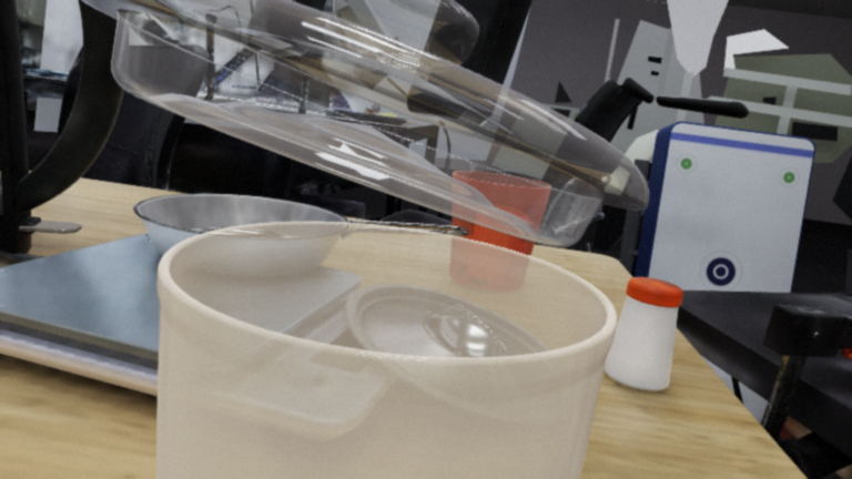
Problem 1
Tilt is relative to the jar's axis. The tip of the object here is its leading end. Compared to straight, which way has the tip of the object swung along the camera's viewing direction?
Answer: Toward the camera

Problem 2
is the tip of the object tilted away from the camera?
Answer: no

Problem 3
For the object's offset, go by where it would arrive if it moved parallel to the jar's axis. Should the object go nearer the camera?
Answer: No

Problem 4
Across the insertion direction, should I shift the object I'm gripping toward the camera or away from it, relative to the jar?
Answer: I should shift it away from the camera.

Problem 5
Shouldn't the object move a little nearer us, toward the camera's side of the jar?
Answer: No

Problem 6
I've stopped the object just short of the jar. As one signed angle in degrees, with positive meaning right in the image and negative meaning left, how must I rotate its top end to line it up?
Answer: -13.1°

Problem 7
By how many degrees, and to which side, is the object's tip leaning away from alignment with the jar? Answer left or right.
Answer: 13.1 degrees, left

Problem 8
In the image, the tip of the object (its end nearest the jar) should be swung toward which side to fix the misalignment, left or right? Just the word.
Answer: right

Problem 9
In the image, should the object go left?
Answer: No
